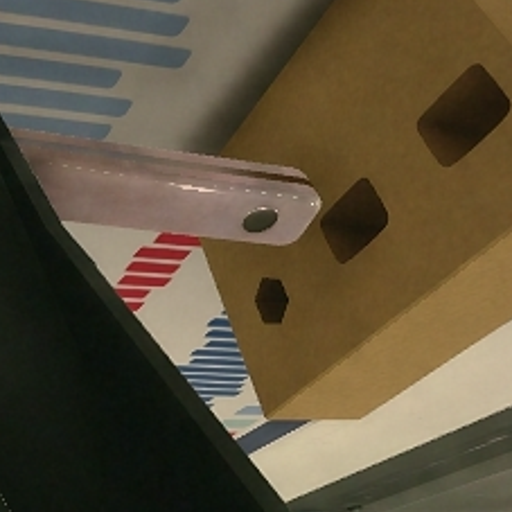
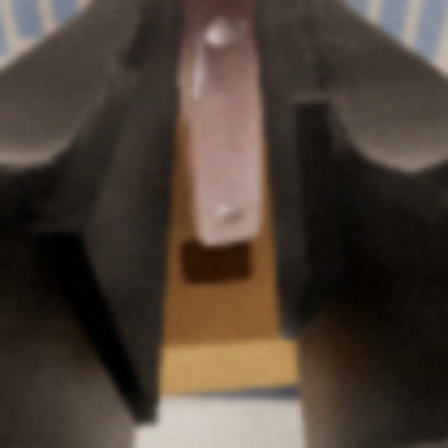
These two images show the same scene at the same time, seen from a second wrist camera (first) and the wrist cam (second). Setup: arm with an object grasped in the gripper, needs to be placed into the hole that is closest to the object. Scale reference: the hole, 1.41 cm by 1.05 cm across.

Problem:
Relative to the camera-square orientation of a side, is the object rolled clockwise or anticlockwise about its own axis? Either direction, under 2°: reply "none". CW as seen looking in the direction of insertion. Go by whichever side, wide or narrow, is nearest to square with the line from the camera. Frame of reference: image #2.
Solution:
anticlockwise
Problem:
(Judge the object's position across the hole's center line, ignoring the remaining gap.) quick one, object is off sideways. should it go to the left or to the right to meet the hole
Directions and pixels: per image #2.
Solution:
to the left
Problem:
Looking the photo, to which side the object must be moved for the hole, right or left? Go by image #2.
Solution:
Left
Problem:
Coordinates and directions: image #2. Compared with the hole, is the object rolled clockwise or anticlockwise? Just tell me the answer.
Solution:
anticlockwise
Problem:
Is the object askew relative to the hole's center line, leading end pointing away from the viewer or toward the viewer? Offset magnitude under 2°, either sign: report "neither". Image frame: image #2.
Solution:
toward
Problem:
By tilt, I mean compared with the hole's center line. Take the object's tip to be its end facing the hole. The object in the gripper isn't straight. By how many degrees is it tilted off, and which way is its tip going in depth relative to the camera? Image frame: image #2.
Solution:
3.0°, tip toward the camera
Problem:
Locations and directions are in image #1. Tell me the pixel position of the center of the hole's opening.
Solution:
(352, 221)
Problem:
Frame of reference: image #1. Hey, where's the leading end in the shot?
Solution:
(308, 209)
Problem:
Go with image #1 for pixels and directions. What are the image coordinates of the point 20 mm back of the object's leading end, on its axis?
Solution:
(202, 196)
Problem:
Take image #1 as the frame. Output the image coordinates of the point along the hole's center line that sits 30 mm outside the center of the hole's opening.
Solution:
(201, 208)
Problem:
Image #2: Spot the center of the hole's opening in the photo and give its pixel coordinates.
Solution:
(216, 260)
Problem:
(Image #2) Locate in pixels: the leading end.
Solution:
(226, 231)
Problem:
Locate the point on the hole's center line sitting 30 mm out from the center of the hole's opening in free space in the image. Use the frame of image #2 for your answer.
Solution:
(214, 174)
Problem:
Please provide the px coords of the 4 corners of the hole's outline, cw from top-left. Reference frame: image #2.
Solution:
(178, 240), (249, 234), (255, 280), (182, 286)
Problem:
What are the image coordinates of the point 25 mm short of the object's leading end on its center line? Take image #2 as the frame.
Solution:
(223, 148)
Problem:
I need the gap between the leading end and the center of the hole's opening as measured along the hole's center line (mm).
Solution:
10 mm
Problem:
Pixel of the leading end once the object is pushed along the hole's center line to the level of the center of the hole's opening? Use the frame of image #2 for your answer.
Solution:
(226, 258)
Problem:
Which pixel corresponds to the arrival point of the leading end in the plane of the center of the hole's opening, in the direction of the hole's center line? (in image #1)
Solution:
(359, 214)
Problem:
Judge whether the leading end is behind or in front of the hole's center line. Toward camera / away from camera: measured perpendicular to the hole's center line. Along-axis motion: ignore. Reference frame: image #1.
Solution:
in front
